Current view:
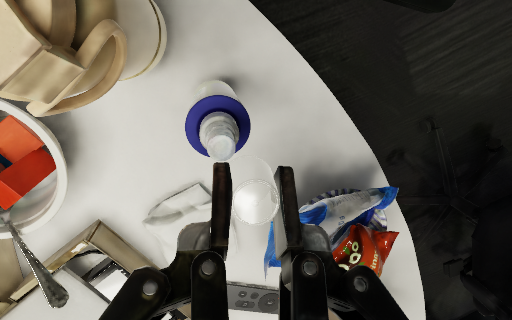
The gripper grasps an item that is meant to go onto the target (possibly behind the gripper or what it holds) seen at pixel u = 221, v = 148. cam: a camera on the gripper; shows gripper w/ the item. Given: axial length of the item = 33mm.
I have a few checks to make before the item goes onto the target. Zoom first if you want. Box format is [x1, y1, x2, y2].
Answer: [180, 120, 300, 240]
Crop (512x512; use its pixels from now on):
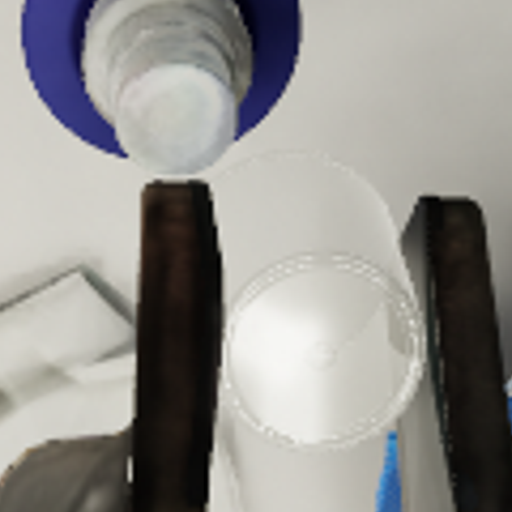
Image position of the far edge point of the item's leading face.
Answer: (312,361)
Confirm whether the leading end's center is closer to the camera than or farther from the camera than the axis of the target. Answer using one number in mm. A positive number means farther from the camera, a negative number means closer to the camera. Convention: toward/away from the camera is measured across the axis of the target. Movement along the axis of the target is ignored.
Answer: 10
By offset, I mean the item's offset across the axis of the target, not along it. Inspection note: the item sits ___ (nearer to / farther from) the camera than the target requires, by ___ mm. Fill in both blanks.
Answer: Farther from, 10 mm
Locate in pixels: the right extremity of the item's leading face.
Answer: (396,231)
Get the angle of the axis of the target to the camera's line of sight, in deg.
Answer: 18°
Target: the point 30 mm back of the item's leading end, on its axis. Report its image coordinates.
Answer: (317,345)
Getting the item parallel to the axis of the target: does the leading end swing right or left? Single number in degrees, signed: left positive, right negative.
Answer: 0
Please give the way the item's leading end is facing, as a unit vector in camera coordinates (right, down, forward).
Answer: [-0.13, -0.21, 0.97]
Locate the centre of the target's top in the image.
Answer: (177,122)
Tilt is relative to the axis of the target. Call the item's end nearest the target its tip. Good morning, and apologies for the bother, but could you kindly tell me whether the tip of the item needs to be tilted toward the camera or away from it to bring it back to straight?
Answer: Toward
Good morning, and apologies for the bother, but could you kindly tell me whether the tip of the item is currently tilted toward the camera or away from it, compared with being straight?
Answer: Away
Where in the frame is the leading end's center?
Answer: (287,259)
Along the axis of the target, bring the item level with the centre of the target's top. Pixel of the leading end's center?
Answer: (258,168)
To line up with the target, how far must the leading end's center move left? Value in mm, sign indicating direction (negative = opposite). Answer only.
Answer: 10
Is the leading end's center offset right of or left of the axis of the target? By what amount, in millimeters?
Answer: Right, 10 mm
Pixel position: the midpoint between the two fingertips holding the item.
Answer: (306,227)
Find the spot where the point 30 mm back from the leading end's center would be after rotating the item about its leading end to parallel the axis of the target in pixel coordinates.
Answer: (328,381)
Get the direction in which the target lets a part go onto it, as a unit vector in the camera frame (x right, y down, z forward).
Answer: [-0.16, -0.34, 0.93]
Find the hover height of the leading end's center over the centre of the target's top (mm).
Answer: 33 mm
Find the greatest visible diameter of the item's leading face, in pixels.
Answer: 225 px
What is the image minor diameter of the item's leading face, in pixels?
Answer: 213 px
